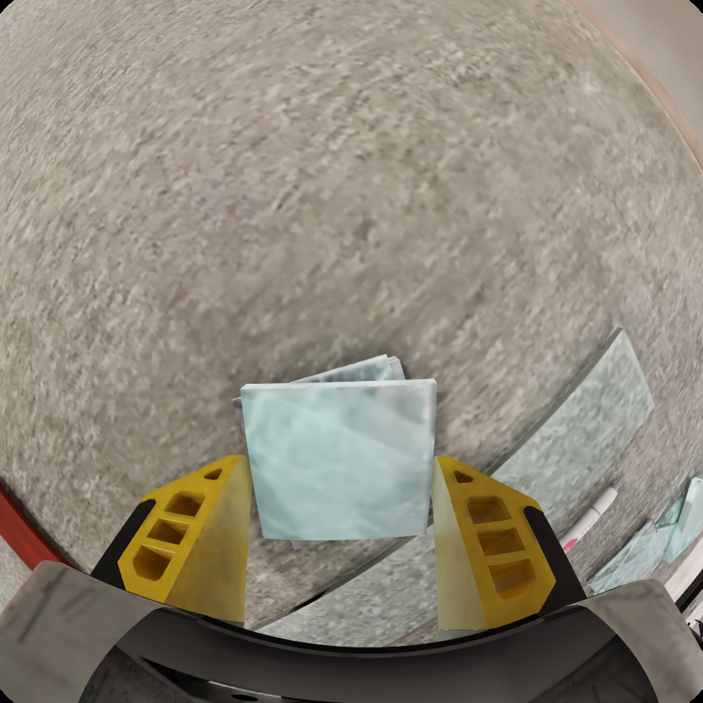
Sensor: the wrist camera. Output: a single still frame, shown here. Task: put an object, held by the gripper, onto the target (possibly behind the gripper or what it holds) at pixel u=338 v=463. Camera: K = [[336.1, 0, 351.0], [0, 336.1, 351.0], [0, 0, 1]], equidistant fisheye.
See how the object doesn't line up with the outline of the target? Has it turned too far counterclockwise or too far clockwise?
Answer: clockwise
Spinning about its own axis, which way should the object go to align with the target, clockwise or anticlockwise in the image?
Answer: It should go anticlockwise.
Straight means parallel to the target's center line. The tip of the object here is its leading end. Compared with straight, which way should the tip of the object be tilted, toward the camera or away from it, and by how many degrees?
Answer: Away from the camera, 6°
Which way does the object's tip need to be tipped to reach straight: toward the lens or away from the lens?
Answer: Away from the lens, by 6°.
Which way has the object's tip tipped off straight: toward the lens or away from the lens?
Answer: Toward the lens, by 6°.
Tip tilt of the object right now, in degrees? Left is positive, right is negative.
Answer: -6°
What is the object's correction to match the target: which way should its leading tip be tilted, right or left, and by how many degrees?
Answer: Left, 6 degrees
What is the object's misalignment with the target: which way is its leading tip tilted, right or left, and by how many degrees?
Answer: Right, 6 degrees
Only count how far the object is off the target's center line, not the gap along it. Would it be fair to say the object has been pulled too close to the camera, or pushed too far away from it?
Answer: pulled
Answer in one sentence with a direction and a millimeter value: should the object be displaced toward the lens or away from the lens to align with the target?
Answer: It should be displaced 4 mm away from the lens.
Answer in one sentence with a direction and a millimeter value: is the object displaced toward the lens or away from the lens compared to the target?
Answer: It is displaced 4 mm toward the lens.
